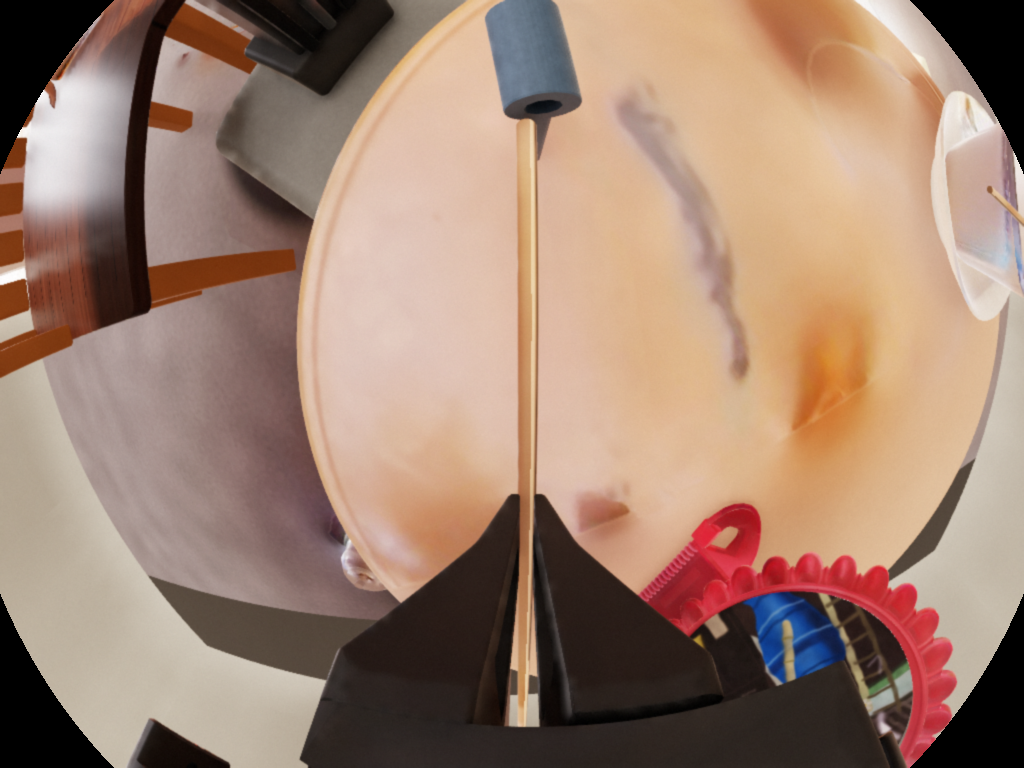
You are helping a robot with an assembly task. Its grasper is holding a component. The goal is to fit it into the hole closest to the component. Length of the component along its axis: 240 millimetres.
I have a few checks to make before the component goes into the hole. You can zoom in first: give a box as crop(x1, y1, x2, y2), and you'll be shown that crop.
crop(460, 70, 590, 200)
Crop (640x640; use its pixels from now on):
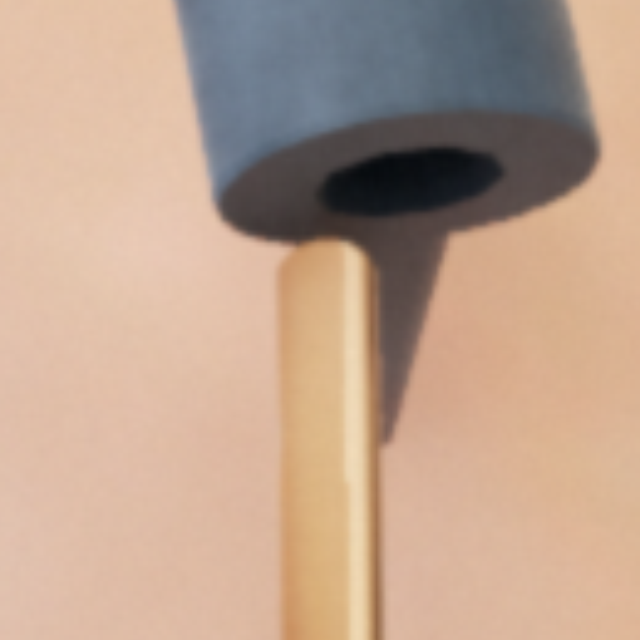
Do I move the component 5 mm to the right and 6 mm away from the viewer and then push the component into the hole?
No. That move goes the wrong way. Tilt the component's rear end 8° to the right and 11° away from the viewer, pivoting on its leading end. Move the component 5 mm to the right and 6 mm toward the viewer. Then slide it straight in.
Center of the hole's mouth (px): (409, 183)
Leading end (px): (326, 257)
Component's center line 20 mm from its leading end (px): (330, 564)
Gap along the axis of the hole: 2 mm
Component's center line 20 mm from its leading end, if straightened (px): (385, 576)
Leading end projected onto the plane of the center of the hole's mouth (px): (321, 230)
